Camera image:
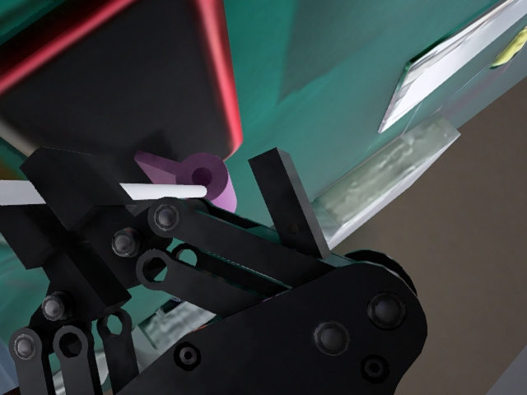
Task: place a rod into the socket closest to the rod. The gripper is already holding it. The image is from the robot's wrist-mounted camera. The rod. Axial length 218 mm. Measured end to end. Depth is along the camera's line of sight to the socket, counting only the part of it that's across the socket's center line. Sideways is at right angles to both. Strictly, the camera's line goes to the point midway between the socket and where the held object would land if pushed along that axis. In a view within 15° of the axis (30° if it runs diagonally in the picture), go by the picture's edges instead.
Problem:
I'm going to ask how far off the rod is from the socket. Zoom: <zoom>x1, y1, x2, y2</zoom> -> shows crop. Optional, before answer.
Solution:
<zoom>160, 140, 260, 240</zoom>
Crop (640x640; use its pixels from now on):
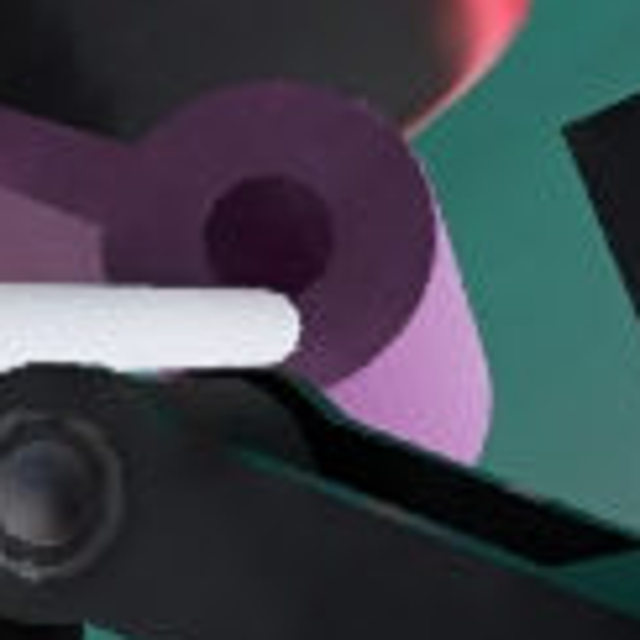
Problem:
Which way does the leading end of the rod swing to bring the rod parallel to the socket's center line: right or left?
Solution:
Left
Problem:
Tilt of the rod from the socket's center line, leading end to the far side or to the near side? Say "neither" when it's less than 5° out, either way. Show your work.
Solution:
Leading end at x=268, y=327
30 mm back along its center line: x=93, y=329
If it were straight, that would be at x=189, y=177
The difference has a component of 84.1 px to the near side
At about 17.13 px/mm, that's 84.1 / 17.13 = 4.9 mm
Its rear end leans asin(4.9 / 30) = 9° that way, so its leading end points to the far side
Answer: Far side
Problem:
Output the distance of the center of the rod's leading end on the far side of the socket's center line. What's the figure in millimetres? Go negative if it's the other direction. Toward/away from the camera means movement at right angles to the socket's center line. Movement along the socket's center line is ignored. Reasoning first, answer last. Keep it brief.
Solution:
Leading end at x=268, y=327, socket at x=269, y=238
Gap along the axis ≈ 1.6 mm
Pushed straight in, it lands at x=272, y=334
Its miss has a component of 88.0 px to the near side
Scale that way ≈ 14.69 px/mm
Offset = 88.0 / 14.69 = 6.0 mm
Answer: -6.0
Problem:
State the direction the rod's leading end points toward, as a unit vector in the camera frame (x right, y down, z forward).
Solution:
[0.20, -0.01, 0.98]
